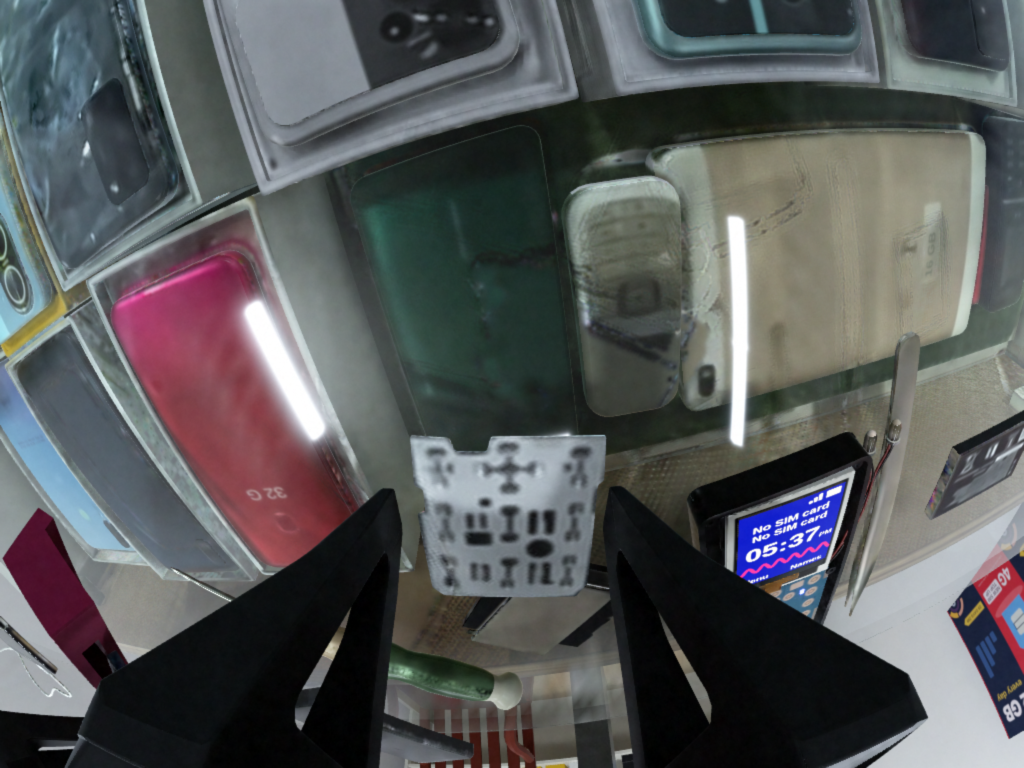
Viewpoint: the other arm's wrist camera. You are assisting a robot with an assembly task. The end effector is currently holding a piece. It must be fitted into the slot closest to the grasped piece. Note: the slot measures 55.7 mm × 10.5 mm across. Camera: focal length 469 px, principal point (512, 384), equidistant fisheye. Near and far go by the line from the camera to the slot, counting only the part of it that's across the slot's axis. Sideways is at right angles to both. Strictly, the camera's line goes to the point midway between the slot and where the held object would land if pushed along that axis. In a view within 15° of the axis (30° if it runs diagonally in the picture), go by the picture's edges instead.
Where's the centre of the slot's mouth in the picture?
(104, 666)
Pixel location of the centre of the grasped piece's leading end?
(116, 670)
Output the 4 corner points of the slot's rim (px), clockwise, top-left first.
(81, 653), (98, 639), (123, 676), (110, 688)
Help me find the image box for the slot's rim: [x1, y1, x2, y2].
[81, 639, 123, 688]
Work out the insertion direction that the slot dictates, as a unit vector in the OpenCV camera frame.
[-0.82, -0.56, 0.09]
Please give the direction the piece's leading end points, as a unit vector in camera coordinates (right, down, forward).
[-0.78, -0.60, 0.19]
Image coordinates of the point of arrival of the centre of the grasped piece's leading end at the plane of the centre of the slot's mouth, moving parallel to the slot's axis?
(109, 661)
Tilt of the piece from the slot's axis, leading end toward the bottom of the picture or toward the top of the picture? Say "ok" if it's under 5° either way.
Up
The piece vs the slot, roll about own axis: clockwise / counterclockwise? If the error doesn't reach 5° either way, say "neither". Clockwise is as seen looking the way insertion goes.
Clockwise
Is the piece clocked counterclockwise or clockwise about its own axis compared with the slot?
Clockwise
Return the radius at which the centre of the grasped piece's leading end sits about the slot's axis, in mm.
3.7 mm
